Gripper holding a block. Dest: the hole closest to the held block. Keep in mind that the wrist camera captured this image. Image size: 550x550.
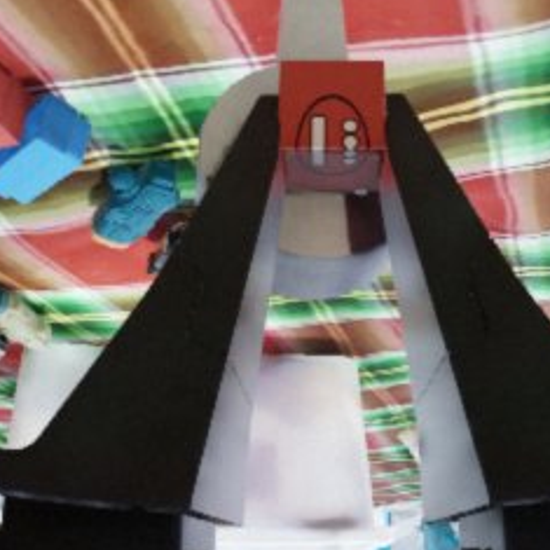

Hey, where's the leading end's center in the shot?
[331, 148]

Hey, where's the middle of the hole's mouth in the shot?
[317, 151]

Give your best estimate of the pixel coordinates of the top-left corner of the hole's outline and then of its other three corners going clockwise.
[270, 110], [362, 117], [367, 195], [268, 188]

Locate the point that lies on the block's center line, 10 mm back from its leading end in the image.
[331, 123]

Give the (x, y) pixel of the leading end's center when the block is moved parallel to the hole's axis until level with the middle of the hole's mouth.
[326, 163]

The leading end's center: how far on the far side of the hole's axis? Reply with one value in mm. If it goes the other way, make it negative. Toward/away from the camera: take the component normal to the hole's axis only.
-2

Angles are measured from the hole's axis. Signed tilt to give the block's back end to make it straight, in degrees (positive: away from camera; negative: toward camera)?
+10°

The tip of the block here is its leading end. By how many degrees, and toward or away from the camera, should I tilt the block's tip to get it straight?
10 degrees, toward the camera.

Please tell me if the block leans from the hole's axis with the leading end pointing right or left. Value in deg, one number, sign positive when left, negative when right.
-7

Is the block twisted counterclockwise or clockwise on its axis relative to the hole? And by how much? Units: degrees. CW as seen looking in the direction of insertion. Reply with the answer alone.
1° clockwise
